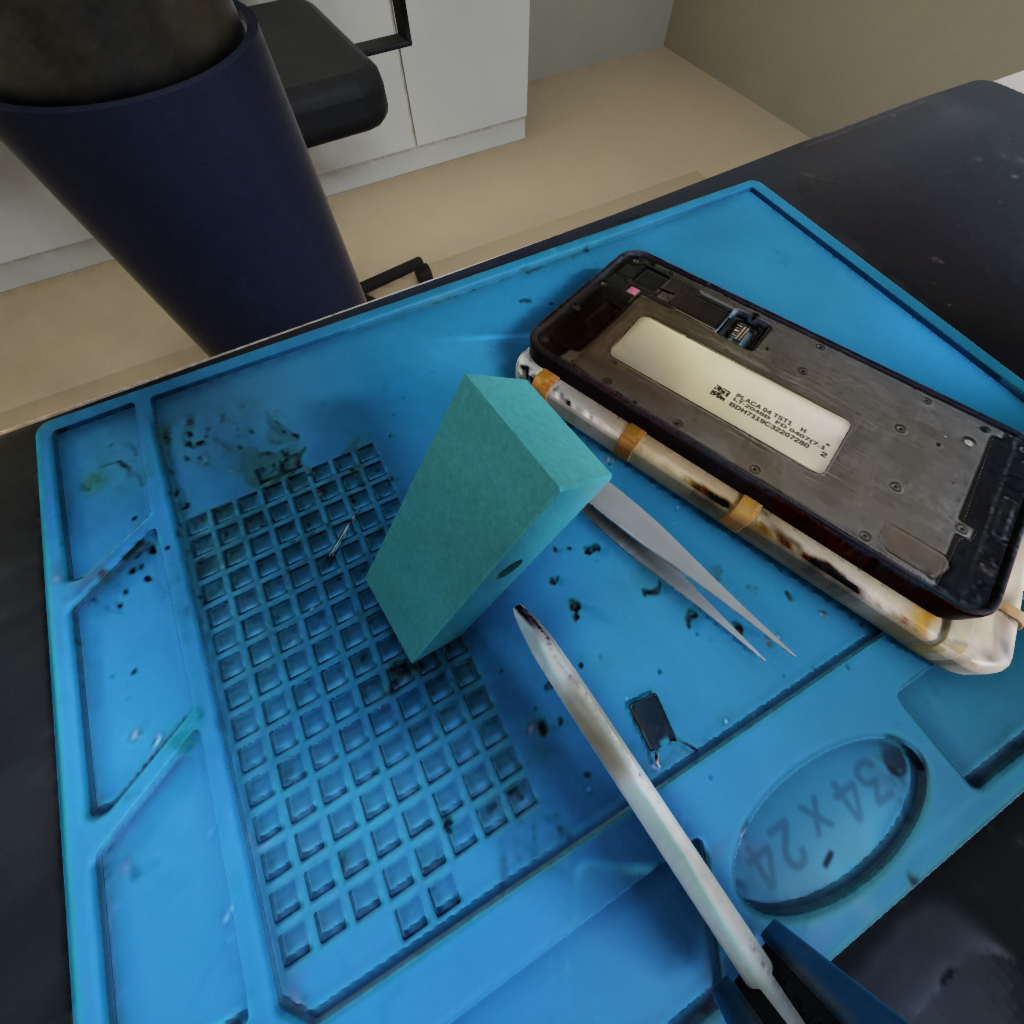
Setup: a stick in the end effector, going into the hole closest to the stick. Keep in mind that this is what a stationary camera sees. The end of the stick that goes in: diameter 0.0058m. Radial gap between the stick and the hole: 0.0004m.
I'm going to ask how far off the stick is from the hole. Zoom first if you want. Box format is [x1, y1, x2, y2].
[450, 540, 630, 720]
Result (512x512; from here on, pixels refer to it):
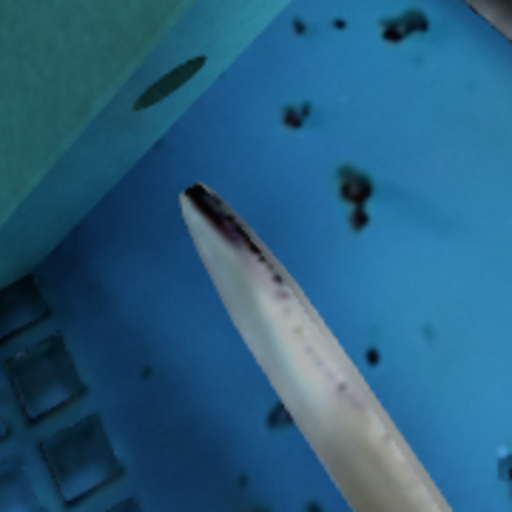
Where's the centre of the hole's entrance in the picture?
(170, 83)
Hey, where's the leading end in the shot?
(188, 187)
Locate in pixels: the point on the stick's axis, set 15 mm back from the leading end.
(299, 355)
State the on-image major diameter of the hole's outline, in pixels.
91
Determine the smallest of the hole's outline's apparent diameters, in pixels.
19
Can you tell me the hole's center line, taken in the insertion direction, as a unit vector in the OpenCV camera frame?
[-0.57, -0.76, 0.32]
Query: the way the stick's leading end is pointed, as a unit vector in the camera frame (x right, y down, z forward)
[-0.56, -0.80, 0.20]
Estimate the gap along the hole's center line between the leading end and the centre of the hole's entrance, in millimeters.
6
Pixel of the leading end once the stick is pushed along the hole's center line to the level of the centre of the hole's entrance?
(147, 126)
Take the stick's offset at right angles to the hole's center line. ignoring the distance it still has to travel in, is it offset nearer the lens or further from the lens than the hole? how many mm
further from the lens, 9 mm
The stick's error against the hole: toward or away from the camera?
Away
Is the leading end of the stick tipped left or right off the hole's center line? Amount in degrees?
1 degree right
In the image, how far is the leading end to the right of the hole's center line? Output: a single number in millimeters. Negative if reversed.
-3
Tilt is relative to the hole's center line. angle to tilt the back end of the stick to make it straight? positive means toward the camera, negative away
+7°
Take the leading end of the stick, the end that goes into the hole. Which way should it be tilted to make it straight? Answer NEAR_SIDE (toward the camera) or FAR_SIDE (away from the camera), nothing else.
FAR_SIDE
